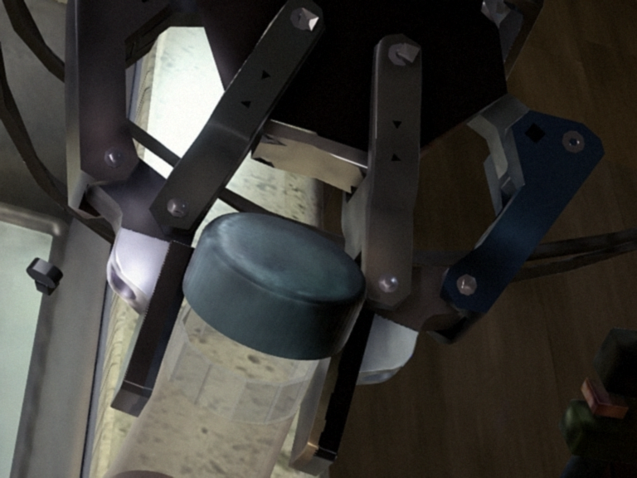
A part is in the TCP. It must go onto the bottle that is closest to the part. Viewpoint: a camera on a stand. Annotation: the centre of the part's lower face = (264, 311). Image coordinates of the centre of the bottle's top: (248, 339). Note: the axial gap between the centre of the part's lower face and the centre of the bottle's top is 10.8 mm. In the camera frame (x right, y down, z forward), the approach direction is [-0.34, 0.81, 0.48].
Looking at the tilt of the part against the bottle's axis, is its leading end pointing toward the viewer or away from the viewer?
toward
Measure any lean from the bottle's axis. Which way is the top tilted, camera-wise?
Away from the camera.
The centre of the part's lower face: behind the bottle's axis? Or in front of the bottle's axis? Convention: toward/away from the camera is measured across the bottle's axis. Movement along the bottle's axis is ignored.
in front
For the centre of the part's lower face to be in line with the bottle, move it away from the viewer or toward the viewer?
away
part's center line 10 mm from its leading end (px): (278, 275)
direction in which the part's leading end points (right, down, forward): [-0.35, 0.84, 0.41]
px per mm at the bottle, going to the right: 4.2
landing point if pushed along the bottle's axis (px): (249, 347)
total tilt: 4°
